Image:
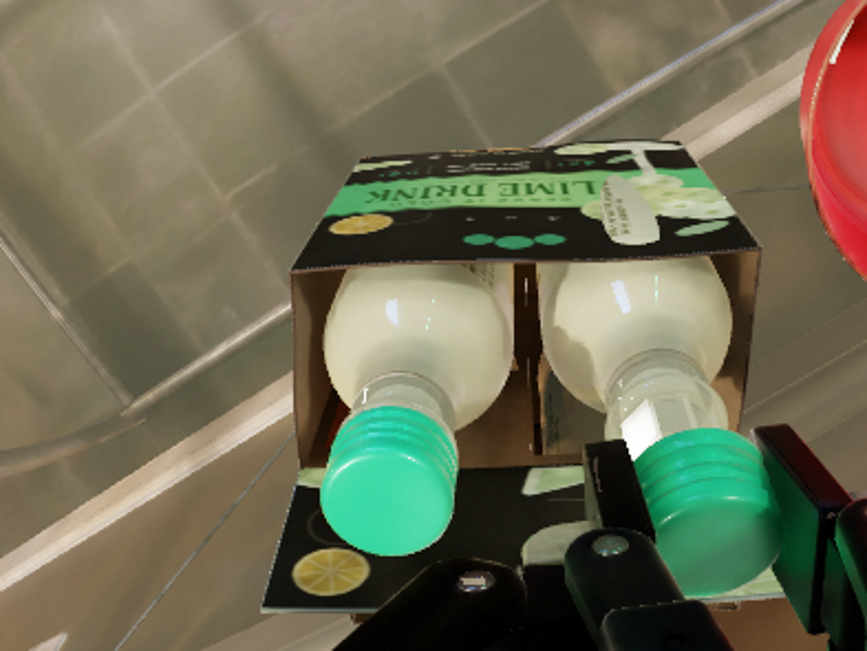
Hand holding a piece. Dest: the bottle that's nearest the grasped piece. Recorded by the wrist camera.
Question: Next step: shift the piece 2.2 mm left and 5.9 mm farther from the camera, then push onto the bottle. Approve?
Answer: No. Tilt the piece's rear end 11° closer to the camera, pivoting on its leading end. Then make that move, and push it straight on.

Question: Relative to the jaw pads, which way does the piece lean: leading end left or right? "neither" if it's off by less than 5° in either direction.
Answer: neither

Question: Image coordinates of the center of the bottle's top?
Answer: (679, 474)

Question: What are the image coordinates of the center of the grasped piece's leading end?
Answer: (693, 479)

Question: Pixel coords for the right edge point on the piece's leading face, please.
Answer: (763, 459)

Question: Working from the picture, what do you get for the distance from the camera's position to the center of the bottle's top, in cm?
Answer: 18.2 cm

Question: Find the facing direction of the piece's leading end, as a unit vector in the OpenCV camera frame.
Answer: [-0.04, -0.53, 0.85]

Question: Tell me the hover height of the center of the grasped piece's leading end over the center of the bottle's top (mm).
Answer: 11.3

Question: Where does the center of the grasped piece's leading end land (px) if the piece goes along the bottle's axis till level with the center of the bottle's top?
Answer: (683, 446)

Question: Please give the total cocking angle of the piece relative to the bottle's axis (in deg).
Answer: 11
